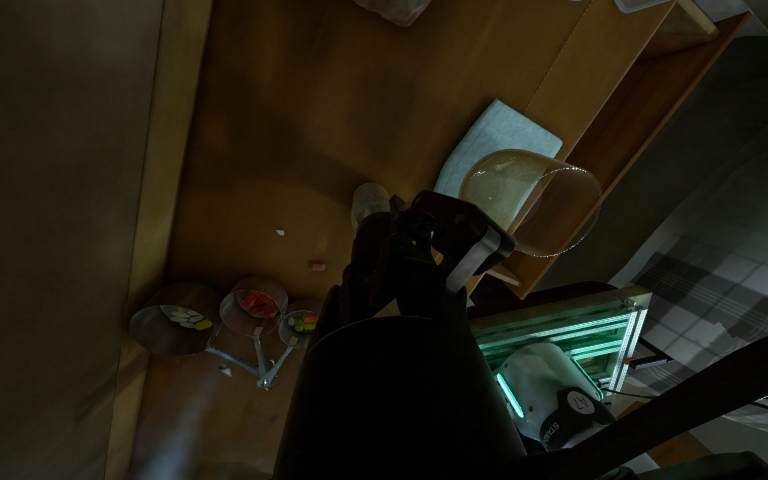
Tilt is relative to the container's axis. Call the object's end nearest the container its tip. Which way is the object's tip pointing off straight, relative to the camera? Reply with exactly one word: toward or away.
toward
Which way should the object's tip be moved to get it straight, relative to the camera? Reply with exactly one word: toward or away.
away
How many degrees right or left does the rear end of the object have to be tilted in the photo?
5° right.
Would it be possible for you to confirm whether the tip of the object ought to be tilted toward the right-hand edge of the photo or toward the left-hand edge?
It ought to be tilted toward the left-hand edge.
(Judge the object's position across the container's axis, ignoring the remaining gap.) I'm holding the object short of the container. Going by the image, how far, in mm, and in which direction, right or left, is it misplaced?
4 mm, right
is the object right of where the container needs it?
yes
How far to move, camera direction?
7 mm toward the camera.
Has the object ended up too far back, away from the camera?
Yes
